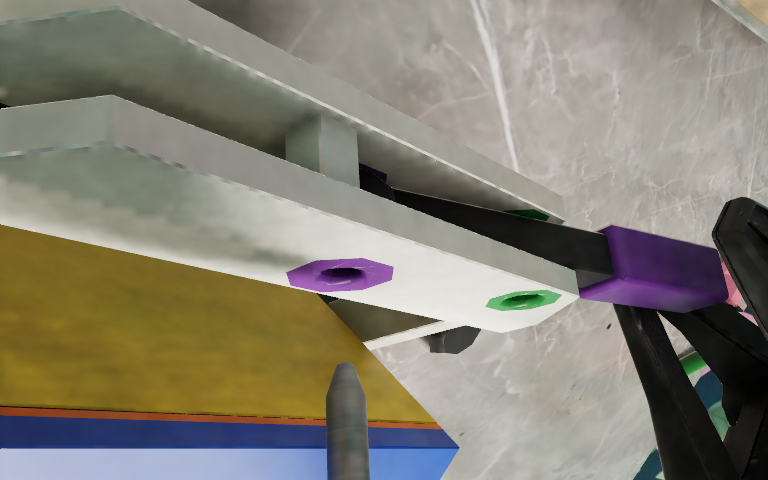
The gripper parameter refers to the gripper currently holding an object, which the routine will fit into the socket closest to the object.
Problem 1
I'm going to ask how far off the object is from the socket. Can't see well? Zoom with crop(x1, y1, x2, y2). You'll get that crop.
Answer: crop(190, 140, 530, 480)
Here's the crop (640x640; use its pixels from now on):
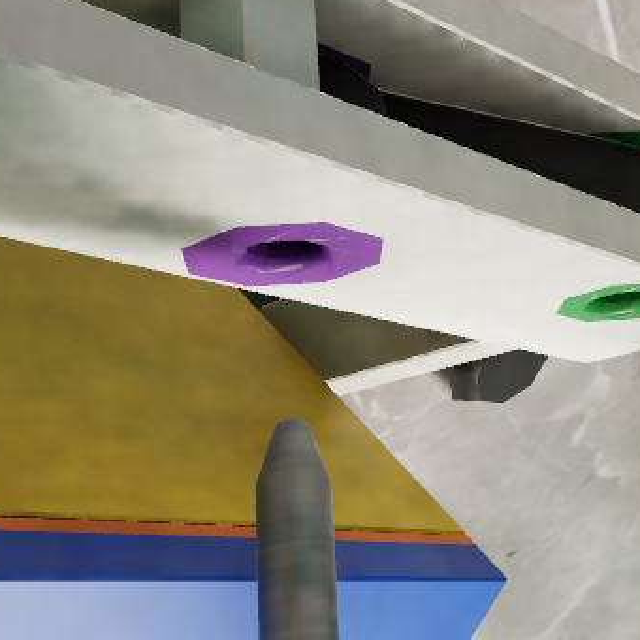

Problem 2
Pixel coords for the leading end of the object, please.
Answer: (291, 420)

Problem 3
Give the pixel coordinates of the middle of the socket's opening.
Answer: (283, 256)

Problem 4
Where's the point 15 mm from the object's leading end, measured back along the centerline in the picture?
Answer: (298, 617)

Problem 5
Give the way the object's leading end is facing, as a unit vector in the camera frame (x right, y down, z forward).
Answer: [-0.06, -0.91, 0.40]

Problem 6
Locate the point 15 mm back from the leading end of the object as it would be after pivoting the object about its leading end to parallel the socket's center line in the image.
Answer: (300, 617)

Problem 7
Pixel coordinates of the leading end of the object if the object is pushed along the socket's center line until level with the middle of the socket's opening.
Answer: (283, 244)

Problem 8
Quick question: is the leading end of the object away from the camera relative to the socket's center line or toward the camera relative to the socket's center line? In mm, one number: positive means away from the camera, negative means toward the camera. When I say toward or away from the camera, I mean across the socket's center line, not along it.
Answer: -3.2

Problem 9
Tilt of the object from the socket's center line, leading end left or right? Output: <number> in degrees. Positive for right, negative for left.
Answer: 1
